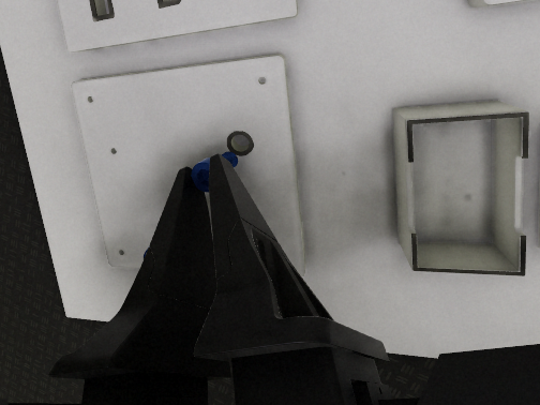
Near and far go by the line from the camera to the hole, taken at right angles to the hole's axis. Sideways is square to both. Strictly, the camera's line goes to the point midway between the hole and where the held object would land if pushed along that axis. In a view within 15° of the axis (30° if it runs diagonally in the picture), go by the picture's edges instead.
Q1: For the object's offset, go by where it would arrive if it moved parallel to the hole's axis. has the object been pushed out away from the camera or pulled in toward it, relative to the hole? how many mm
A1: pushed out away from the camera, 9 mm
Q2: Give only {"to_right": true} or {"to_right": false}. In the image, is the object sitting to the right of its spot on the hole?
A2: {"to_right": false}
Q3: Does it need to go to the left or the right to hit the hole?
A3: right
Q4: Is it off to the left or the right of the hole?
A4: left
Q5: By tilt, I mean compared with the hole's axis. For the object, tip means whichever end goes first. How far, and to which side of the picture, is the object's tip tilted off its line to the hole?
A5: 12° to the right
